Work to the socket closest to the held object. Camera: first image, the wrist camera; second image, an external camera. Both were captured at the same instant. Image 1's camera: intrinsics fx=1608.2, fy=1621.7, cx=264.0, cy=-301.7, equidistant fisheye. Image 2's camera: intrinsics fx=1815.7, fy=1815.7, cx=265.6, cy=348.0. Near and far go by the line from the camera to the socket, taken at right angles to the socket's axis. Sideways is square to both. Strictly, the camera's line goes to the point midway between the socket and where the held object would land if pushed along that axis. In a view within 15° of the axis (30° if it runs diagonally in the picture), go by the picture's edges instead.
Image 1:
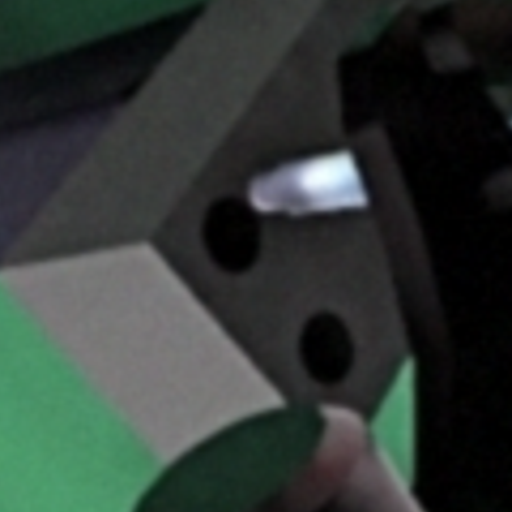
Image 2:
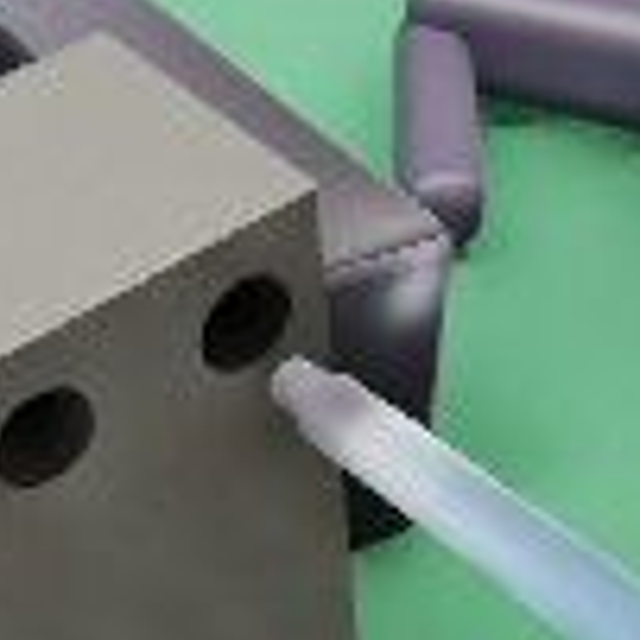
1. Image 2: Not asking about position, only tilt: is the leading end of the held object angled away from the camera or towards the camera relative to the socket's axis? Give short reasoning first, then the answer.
Leading end at (290, 380)
30 mm back along its center line: (469, 511)
If it were straight, that would be at (470, 531)
The difference has a component of 12.7 px towards the camera
At about 5.1 px/mm, that's 12.7 / 5.1 = 2.5 mm
Its back end leans asin(2.5 / 30) = 5° that way, so its leading end points away from the camera
=> Away
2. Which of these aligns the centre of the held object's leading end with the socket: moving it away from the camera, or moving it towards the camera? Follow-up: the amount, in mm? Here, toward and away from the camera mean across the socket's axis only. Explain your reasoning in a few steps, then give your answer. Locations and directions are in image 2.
Image 2: leading end at (290, 380), socket at (246, 323)
Image 1: leading end at (263, 191), socket at (232, 235)
Let g be the gap along the axis, d the offset away from image 2's camera, and s the offset downward in image 2
s ≈ 1.7 mm
In image 2 it looks 7.9 mm out along the axis: 0.77 g + 0.64 d = 7.9
In image 1 it looks -5.7 mm across the axis (down is positive): -0.91 d + 0.41 s = -5.7
Solving: g = 4.4 mm, d = 7.0 mm
=> Towards, 7.0 mm
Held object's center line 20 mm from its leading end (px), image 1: (348, 179)
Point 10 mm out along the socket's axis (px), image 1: (275, 226)
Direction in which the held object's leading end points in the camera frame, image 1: [-0.62, 0.32, 0.71]
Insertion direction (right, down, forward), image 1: [-0.67, 0.37, 0.64]
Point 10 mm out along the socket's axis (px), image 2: (301, 369)
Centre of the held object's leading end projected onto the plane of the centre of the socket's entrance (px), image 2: (266, 360)
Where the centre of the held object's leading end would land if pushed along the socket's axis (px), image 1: (244, 196)
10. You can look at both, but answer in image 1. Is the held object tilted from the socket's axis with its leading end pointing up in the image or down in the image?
Up
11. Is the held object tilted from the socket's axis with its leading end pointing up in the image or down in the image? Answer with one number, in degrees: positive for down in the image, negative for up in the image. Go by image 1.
-3
